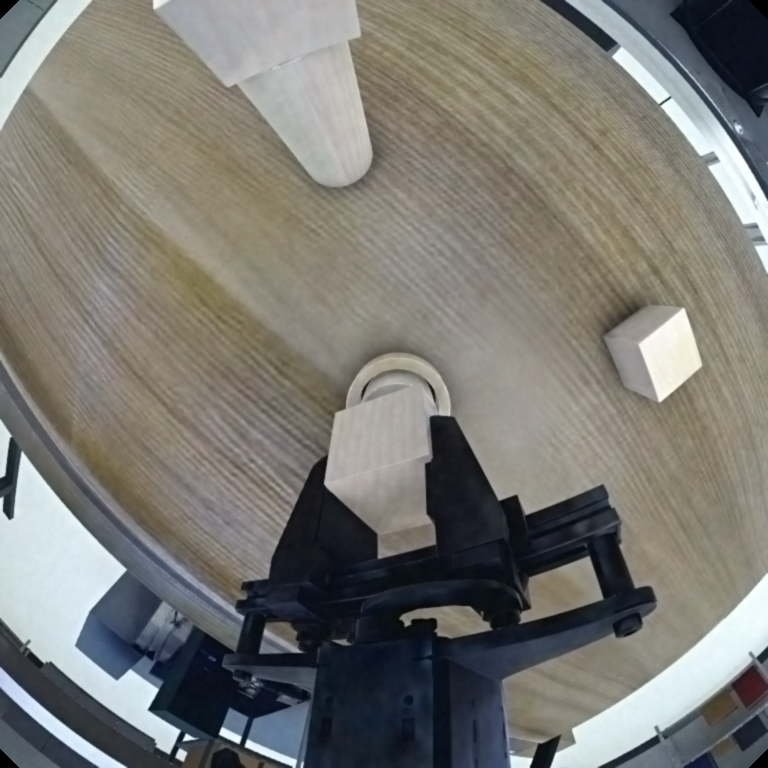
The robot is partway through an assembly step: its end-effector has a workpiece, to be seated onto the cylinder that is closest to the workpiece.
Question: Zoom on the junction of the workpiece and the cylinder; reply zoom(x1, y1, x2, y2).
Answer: zoom(320, 330, 520, 530)
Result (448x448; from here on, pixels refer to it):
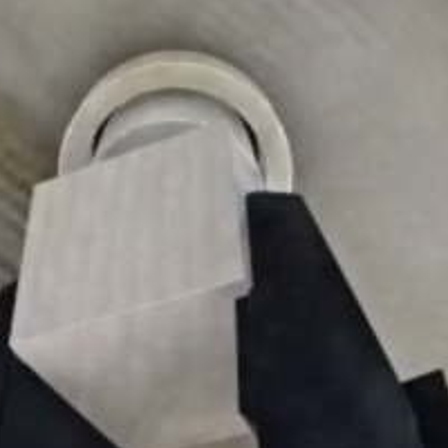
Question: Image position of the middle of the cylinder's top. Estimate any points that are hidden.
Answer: (173, 208)
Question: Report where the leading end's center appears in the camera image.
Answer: (168, 223)
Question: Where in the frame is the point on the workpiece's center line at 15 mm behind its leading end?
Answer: (170, 299)
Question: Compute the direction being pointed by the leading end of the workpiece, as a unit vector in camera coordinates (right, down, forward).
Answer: [0.01, -0.58, 0.81]
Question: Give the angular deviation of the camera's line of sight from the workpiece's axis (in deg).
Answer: 43
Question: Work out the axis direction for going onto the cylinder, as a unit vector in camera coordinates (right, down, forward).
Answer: [0.05, -0.22, 0.97]
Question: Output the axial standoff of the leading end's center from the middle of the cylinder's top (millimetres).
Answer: 8.5
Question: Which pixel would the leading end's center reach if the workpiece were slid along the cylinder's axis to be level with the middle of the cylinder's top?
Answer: (169, 205)
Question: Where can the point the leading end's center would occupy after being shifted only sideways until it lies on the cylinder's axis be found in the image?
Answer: (172, 227)
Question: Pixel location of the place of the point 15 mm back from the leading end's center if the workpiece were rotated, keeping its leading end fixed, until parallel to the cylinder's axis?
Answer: (166, 262)
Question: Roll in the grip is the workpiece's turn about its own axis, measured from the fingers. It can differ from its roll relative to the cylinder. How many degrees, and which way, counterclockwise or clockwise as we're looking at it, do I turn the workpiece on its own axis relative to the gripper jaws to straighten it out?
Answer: 5 degrees counterclockwise
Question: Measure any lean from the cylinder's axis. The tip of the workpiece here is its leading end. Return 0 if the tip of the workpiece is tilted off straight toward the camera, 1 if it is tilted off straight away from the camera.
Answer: 0
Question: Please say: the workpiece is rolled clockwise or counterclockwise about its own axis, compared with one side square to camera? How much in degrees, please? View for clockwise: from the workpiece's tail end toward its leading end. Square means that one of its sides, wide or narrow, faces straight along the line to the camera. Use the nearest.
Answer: 22 deg counterclockwise
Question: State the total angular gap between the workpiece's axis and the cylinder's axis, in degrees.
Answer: 23
